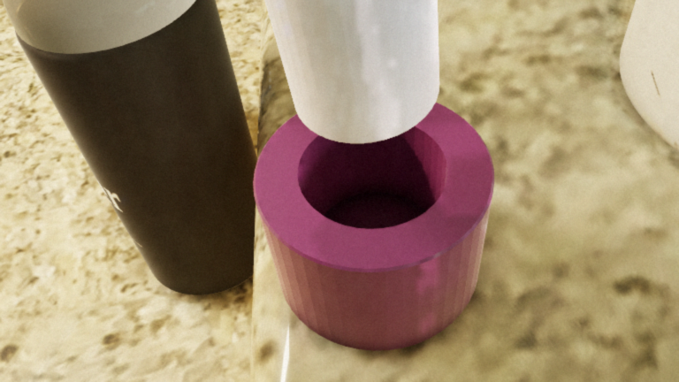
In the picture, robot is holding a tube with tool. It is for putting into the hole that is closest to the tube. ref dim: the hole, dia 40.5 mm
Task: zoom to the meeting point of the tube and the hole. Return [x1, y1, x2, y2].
[190, 0, 550, 360]
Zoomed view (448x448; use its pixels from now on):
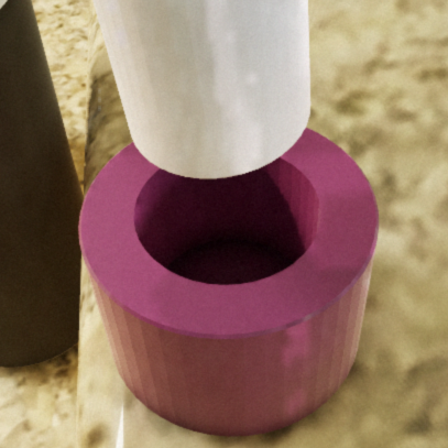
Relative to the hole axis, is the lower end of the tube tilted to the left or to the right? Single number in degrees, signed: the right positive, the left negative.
4.7
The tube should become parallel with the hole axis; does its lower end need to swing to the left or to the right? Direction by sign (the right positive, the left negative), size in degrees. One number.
-4.7
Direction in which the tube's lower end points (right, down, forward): [0.16, 0.62, 0.77]
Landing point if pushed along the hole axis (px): (225, 208)
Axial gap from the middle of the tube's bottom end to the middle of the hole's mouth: 26.0 mm
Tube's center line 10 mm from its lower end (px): (212, 76)
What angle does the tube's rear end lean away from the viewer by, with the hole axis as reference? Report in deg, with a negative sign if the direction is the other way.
-0.8
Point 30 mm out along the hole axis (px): (219, 102)
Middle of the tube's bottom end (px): (219, 117)
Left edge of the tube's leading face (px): (131, 128)
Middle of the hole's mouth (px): (226, 209)
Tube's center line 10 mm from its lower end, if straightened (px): (217, 75)
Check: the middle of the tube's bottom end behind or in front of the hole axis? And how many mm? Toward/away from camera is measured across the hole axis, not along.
0.6 mm behind
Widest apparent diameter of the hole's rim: 187 px
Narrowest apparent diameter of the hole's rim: 138 px
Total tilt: 4.7°
